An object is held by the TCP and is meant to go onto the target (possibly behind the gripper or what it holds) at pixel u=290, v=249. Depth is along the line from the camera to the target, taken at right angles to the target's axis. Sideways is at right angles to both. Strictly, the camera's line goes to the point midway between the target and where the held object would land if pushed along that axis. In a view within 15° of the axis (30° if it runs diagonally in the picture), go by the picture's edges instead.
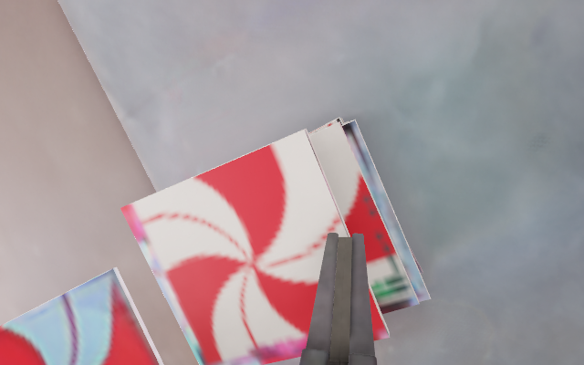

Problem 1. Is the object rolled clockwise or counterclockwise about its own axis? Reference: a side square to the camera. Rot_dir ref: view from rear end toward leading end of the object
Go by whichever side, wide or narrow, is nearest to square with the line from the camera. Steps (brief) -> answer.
Across its leading end, its midline runs from (207, 170) to (291, 352)
Square to the camera, that would run from (168, 206) to (337, 326)
So it's rolled about 34° clockwise
Answer: Clockwise
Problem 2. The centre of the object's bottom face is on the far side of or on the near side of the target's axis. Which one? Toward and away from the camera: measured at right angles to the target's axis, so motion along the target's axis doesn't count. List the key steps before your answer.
Leading end at (251, 265), target at (290, 249)
Gap along the axis ≈ 18.4 mm
Pushed straight on, it lands at (262, 249)
Its miss has a component of 14.0 px to the far side
Scale that way ≈ 1.67 px/mm
Offset = 14.0 / 1.67 = 8.4 mm
Answer: Far side
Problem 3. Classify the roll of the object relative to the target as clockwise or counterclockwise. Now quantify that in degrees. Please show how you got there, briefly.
Across its leading end, its midline runs from (207, 170) to (291, 352)
Matched to the target, that would run from (204, 172) to (295, 351)
So it's rolled about 2° clockwise
Answer: 2° clockwise
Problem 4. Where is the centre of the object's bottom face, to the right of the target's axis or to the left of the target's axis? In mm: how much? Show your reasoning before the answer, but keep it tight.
Leading end at (251, 265), target at (290, 249)
Gap along the axis ≈ 18.4 mm
Pushed straight on, it lands at (262, 249)
Its miss has a component of 24.0 px left
Scale that way ≈ 1.87 px/mm
Offset = 24.0 / 1.87 = 12.8 mm
Answer: 12.8 mm left
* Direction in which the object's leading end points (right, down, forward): [0.20, -0.22, 0.96]
